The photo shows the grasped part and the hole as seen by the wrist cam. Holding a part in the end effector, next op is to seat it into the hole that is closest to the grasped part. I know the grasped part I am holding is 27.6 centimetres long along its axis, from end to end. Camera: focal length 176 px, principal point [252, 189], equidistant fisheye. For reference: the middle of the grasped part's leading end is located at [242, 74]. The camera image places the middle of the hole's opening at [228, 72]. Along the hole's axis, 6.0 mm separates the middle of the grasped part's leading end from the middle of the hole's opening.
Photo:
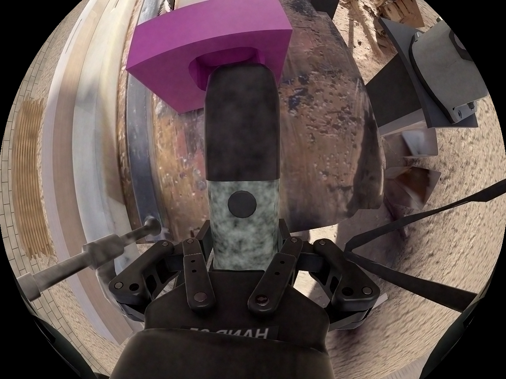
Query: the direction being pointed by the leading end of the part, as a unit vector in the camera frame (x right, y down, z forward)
[-0.01, -0.98, -0.22]

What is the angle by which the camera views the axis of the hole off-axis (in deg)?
54°

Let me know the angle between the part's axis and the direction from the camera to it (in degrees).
65°

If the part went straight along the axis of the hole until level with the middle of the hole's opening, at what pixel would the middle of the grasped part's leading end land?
[241, 68]

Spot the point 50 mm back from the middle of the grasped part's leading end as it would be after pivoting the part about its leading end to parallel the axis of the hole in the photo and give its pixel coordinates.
[252, 127]

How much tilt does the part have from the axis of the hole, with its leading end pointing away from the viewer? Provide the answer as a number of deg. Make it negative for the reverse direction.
-9

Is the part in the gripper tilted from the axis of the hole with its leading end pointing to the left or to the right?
right

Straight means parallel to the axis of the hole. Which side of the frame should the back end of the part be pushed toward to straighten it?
Right
